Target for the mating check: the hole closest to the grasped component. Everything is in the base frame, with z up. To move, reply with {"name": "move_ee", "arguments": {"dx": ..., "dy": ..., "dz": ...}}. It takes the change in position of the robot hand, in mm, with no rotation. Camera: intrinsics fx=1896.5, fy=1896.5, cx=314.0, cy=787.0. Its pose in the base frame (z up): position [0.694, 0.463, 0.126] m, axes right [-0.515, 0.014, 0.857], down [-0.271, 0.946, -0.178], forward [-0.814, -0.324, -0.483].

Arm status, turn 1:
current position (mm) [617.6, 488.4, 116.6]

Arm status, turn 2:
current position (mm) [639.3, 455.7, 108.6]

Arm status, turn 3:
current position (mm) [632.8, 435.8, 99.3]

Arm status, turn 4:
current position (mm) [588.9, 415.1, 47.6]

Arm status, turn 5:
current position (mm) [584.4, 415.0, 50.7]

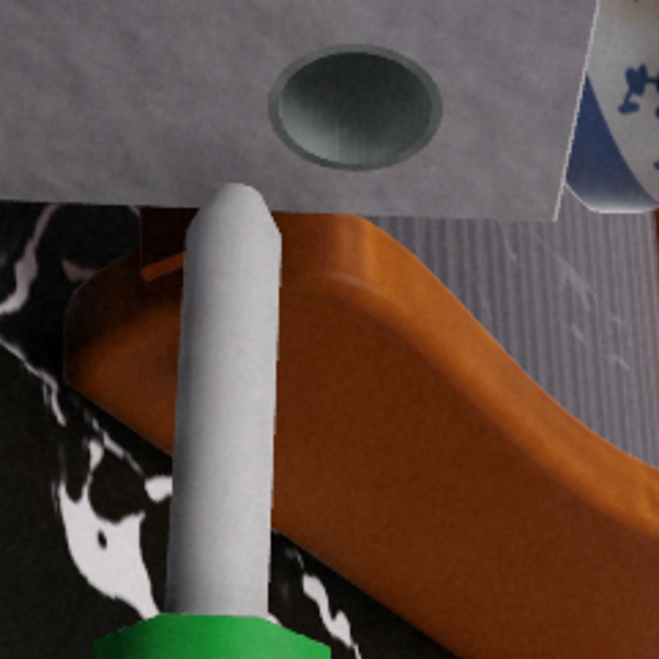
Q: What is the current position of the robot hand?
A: [584.4, 415.0, 50.7]

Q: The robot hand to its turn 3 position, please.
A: {"name": "move_ee", "arguments": {"dx": 48.4, "dy": 20.8, "dz": 48.6}}

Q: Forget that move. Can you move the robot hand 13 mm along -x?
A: {"name": "move_ee", "arguments": {"dx": -13.0, "dy": 0.0, "dz": 0.0}}

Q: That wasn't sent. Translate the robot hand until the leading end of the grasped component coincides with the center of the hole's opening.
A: {"name": "move_ee", "arguments": {"dx": -2.5, "dy": -6.2, "dz": 10.4}}
